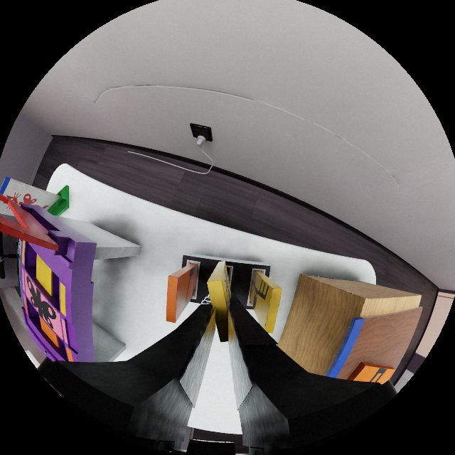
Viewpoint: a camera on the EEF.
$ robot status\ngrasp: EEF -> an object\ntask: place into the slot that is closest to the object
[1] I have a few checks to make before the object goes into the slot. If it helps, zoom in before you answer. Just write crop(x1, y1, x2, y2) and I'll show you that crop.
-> crop(160, 200, 290, 330)
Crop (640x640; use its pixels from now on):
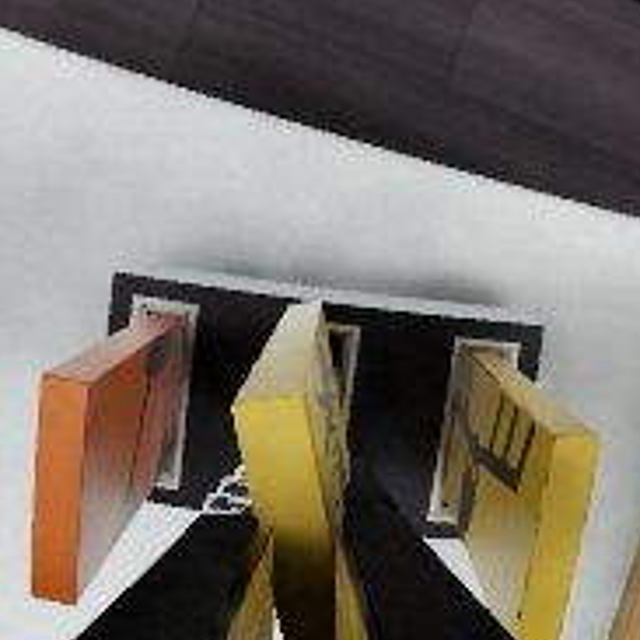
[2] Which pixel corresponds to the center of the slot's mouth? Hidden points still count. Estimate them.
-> (314, 418)
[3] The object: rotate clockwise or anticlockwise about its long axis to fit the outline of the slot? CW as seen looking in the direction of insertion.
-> clockwise
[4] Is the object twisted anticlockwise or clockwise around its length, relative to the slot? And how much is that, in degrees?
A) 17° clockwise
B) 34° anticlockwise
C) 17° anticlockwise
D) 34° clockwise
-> C
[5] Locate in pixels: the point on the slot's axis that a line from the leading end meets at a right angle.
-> (314, 419)
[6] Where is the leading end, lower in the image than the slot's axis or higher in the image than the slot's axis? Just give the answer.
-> higher
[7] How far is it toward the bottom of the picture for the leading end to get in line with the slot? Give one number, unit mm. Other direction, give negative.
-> 8.0
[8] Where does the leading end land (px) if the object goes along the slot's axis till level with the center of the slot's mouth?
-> (318, 381)
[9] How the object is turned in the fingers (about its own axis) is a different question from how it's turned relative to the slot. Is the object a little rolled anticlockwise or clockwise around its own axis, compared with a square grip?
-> anticlockwise
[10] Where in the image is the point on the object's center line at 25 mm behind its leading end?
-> (315, 409)
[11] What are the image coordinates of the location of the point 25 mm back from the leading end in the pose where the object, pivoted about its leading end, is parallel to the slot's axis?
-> (316, 411)
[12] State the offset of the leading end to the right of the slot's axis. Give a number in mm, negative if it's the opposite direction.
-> 0.9
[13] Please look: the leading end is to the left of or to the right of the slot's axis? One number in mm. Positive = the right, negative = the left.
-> 0.9
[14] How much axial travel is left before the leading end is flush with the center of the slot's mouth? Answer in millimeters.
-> Unclear from nearly end-on: roughly 0 to 11 mm. A side view would help.
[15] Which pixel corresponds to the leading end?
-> (318, 382)
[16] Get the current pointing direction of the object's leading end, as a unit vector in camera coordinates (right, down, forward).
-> [0.00, 0.11, 0.99]
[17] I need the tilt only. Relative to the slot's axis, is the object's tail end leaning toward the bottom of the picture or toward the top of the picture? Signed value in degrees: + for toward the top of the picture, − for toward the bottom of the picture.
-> 1
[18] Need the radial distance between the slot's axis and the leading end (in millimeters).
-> 8.1
